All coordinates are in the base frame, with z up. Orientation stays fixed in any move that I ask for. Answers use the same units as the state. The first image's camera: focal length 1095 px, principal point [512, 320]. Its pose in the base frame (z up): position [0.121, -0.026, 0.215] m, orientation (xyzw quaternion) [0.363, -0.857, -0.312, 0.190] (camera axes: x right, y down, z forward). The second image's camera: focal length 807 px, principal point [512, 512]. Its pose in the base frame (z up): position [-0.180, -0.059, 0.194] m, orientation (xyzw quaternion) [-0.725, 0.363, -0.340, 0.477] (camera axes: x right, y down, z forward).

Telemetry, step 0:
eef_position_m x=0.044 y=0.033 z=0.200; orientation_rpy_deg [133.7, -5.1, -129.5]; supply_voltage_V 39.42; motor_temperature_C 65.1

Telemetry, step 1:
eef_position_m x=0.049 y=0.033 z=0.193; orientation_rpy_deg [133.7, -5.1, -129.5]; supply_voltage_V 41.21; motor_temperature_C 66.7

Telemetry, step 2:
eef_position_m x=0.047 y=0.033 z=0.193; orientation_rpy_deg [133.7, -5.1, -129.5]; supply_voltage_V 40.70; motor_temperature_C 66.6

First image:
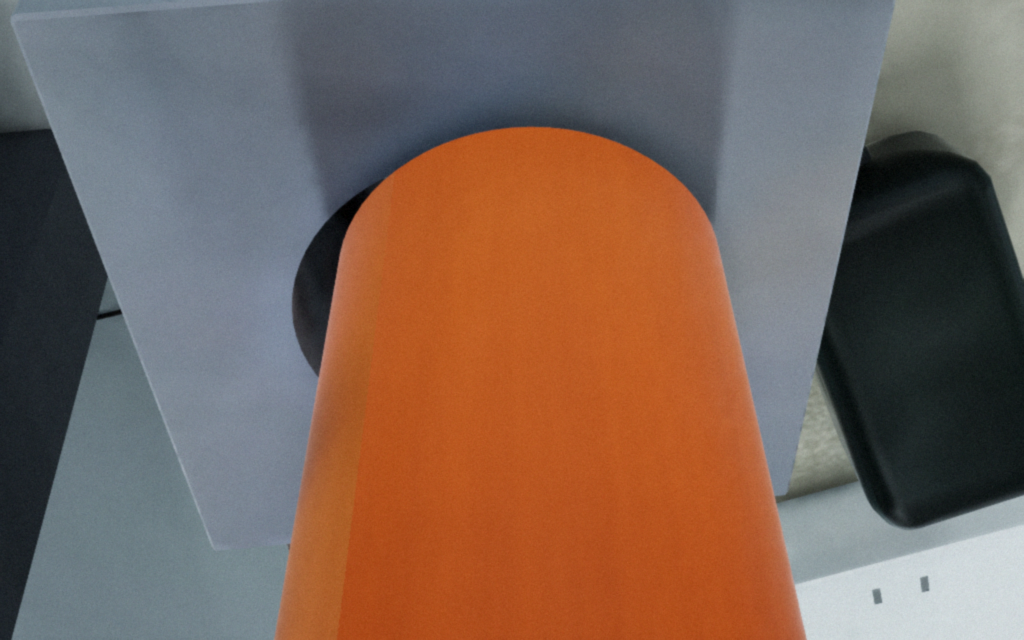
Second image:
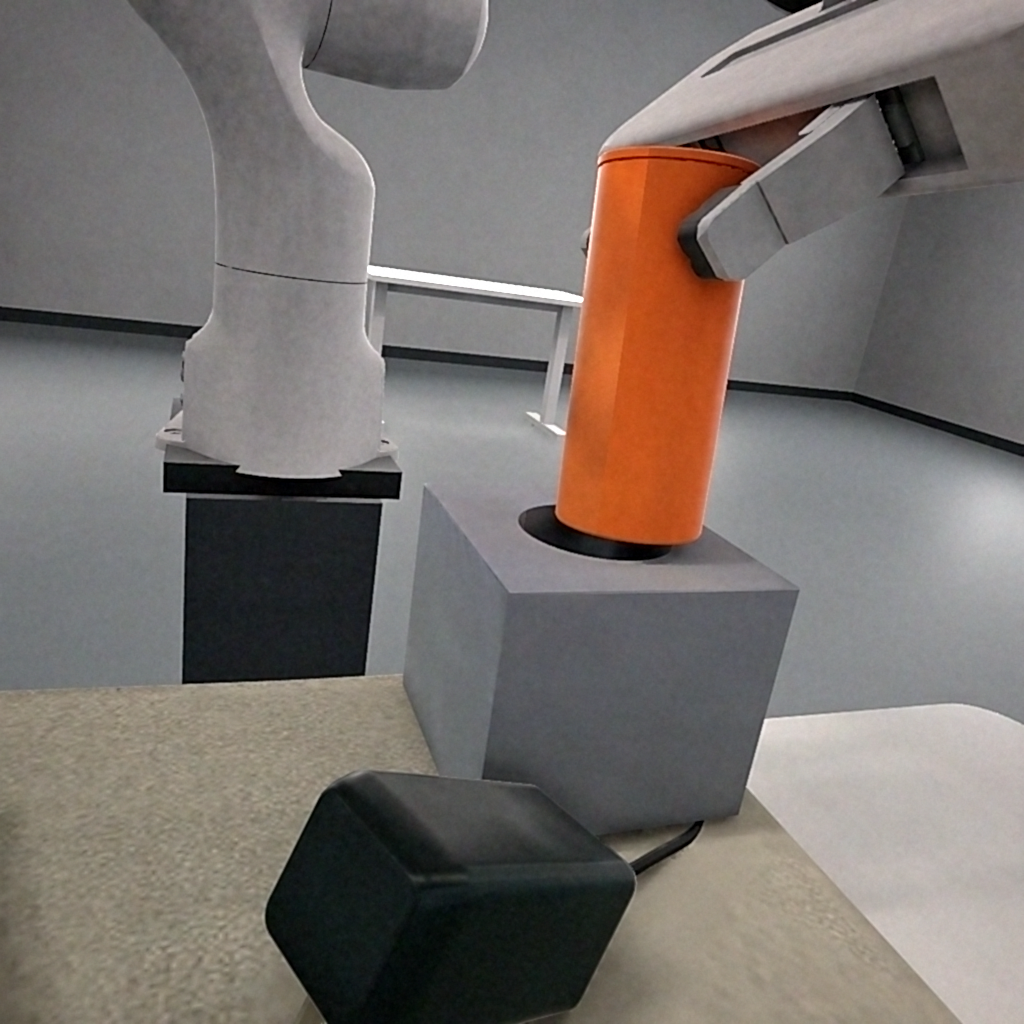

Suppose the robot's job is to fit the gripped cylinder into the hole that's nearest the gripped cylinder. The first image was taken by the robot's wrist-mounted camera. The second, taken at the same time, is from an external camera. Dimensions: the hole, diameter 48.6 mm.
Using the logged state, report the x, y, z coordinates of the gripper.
x=0.047 y=0.033 z=0.193

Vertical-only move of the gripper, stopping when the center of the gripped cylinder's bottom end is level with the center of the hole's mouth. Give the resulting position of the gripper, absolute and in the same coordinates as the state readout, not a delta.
x=0.047 y=0.033 z=0.188

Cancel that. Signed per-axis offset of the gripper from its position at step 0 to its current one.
x=0.003 y=0.000 z=-0.007
